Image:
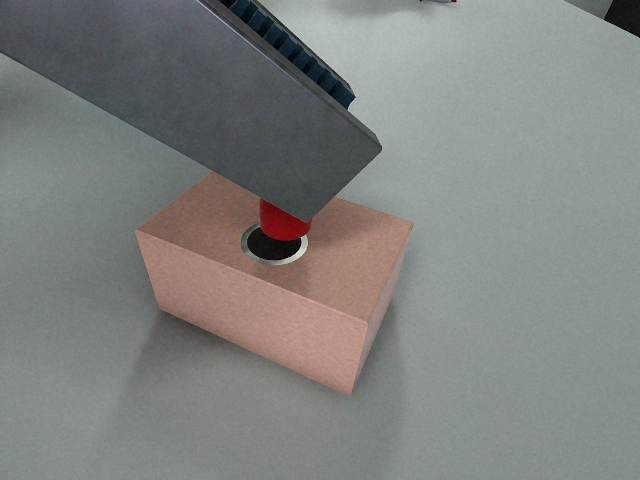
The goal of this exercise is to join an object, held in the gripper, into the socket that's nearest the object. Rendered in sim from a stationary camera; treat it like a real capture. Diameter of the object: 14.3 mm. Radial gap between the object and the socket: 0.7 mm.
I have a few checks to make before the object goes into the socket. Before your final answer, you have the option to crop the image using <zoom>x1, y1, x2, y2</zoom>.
<zoom>230, 170, 350, 290</zoom>
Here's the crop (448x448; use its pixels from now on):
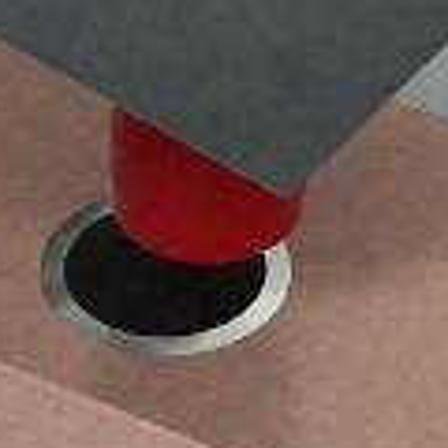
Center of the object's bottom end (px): [209, 199]
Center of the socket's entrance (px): [166, 266]
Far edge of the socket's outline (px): [167, 201]
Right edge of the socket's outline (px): [267, 266]
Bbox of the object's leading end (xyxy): [110, 138, 306, 265]
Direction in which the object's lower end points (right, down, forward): [-0.05, 0.73, 0.68]
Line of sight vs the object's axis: 49 deg
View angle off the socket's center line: 48 deg
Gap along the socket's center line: 8.0 mm
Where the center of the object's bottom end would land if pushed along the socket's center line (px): [208, 280]
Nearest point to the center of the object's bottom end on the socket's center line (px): [165, 185]
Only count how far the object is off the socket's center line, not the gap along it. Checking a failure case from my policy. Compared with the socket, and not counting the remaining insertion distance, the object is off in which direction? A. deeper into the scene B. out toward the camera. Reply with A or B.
B
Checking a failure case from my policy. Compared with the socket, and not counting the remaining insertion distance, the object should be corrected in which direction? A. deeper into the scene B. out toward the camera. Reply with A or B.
A
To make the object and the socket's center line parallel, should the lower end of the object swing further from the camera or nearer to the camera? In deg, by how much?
Nearer, 1 deg
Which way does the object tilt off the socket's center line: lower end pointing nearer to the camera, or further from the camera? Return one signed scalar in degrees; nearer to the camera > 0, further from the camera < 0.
-1
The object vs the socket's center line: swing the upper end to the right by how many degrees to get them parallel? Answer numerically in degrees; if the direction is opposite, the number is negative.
1
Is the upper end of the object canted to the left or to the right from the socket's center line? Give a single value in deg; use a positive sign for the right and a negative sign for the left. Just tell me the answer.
-1
